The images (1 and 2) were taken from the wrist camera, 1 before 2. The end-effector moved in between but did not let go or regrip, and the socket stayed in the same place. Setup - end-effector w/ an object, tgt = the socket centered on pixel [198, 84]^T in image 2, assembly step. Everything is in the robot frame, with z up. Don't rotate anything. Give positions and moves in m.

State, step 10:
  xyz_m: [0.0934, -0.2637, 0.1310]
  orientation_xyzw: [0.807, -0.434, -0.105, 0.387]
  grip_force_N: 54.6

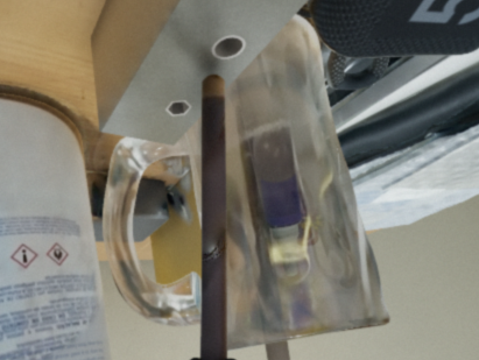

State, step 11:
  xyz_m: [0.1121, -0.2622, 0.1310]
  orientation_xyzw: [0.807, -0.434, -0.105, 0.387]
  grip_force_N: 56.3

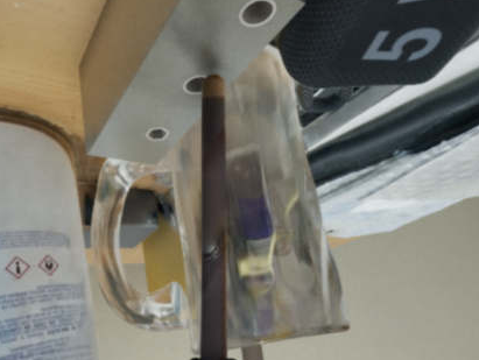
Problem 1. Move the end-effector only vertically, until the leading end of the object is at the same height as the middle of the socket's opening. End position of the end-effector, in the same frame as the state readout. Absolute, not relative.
[0.1121, -0.2622, 0.1282]

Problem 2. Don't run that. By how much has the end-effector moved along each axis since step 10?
[0.0187, 0.0015, 0.0000]

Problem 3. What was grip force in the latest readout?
56.3 N
